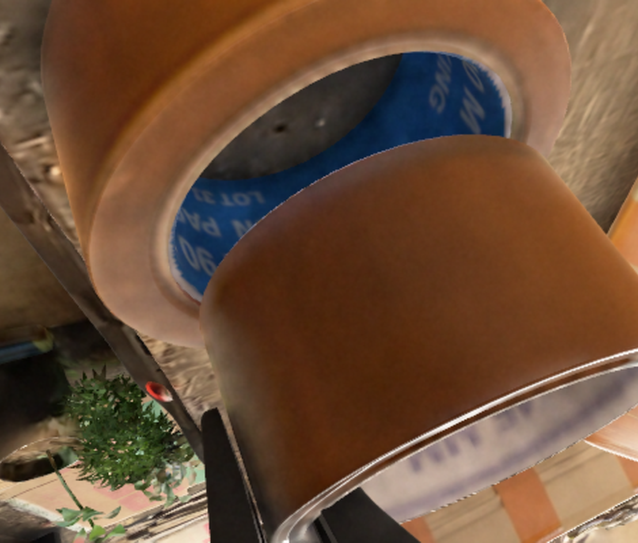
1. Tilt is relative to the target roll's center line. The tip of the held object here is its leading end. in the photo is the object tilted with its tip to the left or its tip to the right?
right
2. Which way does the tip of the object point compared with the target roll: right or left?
Right
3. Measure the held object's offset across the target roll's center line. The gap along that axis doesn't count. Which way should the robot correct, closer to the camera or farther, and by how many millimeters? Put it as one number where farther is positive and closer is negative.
-19.6 mm
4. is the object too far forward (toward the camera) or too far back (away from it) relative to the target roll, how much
too far back, 19.6 mm
